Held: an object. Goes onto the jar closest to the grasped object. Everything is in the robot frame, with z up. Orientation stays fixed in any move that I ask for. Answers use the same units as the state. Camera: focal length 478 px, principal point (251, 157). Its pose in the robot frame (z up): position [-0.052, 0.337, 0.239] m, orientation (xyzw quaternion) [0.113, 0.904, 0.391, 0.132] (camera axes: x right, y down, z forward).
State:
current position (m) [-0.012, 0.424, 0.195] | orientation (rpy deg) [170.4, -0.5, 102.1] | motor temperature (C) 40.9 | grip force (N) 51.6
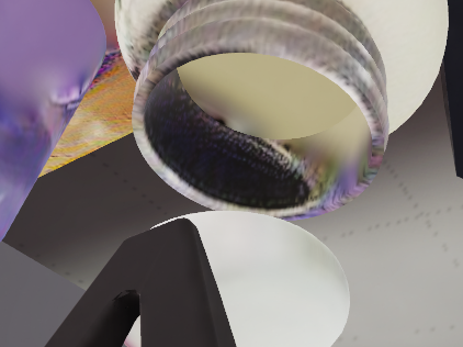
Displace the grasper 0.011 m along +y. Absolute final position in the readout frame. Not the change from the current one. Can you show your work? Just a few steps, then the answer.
Now at [-0.012, 0.424, 0.195]
Move by [0.000, 0.011, 0.000]
x: -0.012 + 0.000 = -0.012
y: 0.424 + 0.011 = 0.435
z: 0.195 + 0.000 = 0.195
So: [-0.012, 0.435, 0.195]

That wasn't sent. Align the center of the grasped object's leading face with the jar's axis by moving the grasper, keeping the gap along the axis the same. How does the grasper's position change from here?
[-0.013, -0.028, 0.000]
